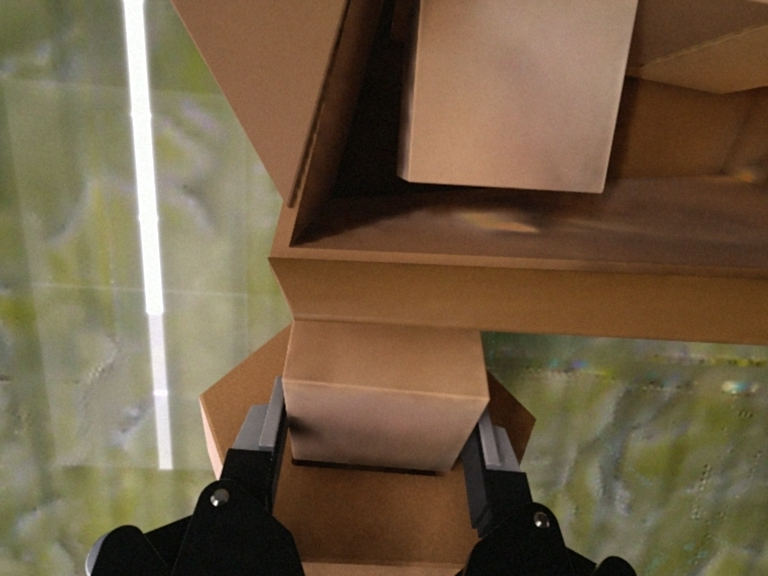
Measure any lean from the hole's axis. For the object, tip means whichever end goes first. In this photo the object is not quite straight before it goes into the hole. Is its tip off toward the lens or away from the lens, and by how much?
Away from the lens, 15°
